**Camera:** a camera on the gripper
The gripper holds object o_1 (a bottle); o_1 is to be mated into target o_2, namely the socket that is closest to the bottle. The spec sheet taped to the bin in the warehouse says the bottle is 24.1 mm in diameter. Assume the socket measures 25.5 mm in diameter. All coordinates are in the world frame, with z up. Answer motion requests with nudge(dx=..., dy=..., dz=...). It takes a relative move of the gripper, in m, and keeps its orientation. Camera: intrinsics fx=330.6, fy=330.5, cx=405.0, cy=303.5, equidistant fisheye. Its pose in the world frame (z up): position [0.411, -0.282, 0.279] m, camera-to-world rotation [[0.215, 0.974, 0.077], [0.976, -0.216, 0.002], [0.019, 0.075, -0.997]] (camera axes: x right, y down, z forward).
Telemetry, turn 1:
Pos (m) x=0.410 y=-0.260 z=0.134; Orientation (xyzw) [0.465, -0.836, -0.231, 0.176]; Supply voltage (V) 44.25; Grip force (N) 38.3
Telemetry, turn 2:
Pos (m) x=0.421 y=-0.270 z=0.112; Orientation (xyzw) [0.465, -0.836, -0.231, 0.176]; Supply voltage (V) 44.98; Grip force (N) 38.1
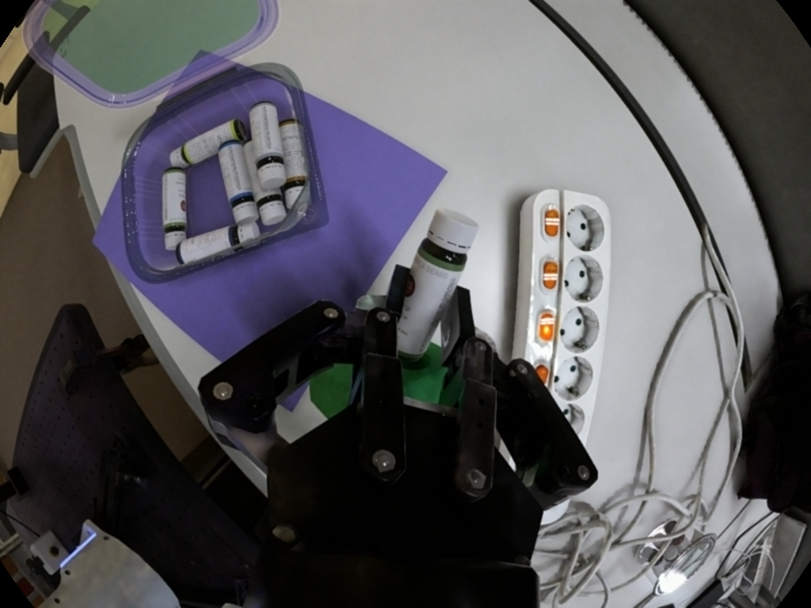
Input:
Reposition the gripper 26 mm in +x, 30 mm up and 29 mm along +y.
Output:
nudge(dx=0.026, dy=0.029, dz=0.030)
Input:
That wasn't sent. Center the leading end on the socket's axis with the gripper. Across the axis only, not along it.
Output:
nudge(dx=-0.001, dy=0.006, dz=-0.009)
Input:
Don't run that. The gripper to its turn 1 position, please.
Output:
nudge(dx=-0.011, dy=0.010, dz=0.022)
